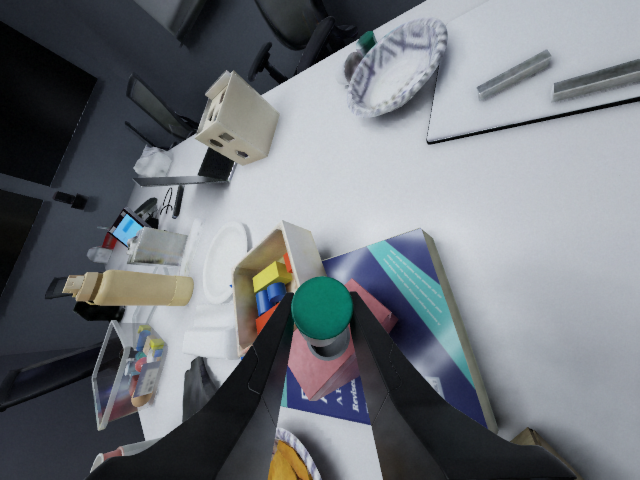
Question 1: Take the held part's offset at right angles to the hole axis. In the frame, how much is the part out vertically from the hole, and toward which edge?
1.7 mm, toward the top edge

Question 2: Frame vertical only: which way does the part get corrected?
Toward the bottom

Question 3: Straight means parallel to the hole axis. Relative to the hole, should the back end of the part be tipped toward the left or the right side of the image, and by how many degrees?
Toward the left side, 12 degrees

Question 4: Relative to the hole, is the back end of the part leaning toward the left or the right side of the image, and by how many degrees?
Toward the right side, 12 degrees

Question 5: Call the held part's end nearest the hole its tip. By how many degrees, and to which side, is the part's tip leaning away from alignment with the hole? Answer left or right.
12 degrees, left

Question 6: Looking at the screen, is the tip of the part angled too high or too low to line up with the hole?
Too high

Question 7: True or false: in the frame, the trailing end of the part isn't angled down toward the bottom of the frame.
False

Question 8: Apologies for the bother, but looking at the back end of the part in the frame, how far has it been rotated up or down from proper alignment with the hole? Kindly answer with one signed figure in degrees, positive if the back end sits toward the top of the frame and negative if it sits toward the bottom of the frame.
-7°
